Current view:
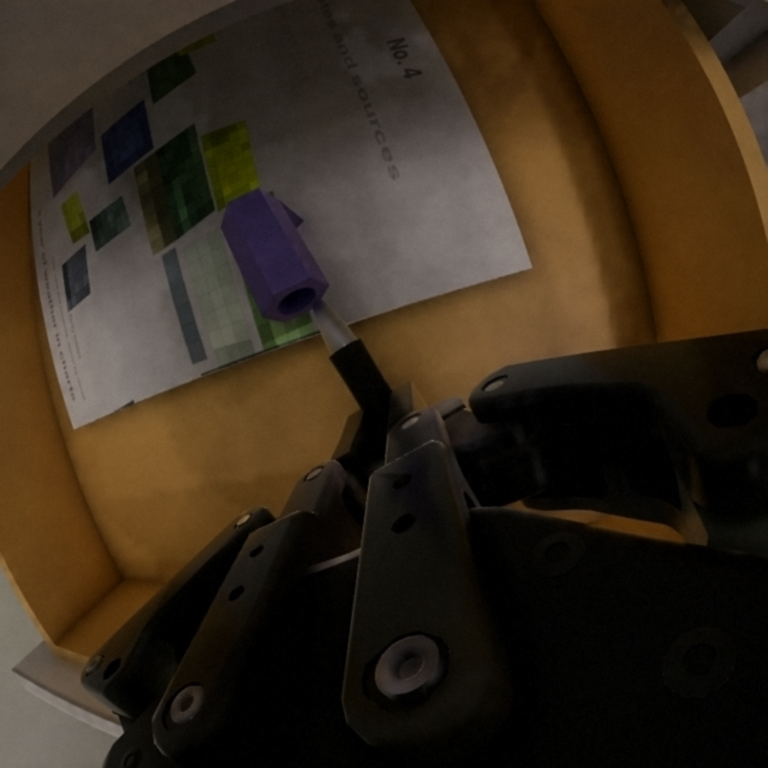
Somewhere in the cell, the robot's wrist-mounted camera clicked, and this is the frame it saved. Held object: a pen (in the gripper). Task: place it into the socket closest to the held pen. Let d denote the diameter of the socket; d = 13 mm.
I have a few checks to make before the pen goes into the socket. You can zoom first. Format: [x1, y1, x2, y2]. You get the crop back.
[230, 240, 400, 410]
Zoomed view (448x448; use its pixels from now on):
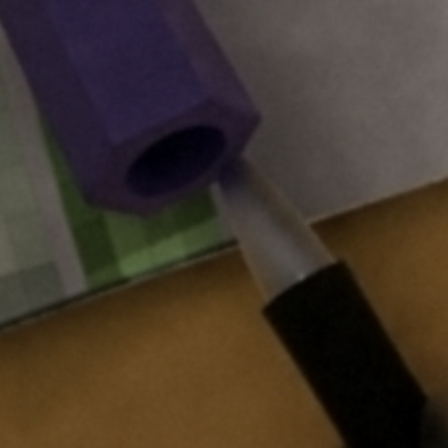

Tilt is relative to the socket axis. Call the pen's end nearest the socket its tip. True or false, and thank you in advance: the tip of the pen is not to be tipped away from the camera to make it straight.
False

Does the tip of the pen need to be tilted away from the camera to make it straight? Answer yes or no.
yes

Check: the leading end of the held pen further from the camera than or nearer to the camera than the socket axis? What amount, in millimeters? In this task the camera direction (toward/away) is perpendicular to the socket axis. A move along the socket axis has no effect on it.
Further, 4.5 mm

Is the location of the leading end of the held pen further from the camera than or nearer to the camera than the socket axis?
Further

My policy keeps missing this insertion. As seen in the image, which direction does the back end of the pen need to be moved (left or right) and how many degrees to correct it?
Left, 2 degrees

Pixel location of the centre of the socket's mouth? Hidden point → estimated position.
(175, 162)

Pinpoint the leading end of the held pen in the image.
(229, 163)

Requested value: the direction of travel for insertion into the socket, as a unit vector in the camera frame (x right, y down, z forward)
[-0.50, -0.84, 0.19]

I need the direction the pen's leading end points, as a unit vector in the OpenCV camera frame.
[-0.52, -0.85, -0.05]

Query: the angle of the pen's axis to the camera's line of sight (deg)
77 deg

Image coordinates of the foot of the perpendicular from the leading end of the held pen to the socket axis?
(180, 171)

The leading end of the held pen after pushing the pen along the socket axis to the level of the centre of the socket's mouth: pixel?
(224, 155)

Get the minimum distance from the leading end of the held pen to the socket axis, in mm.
7.0 mm
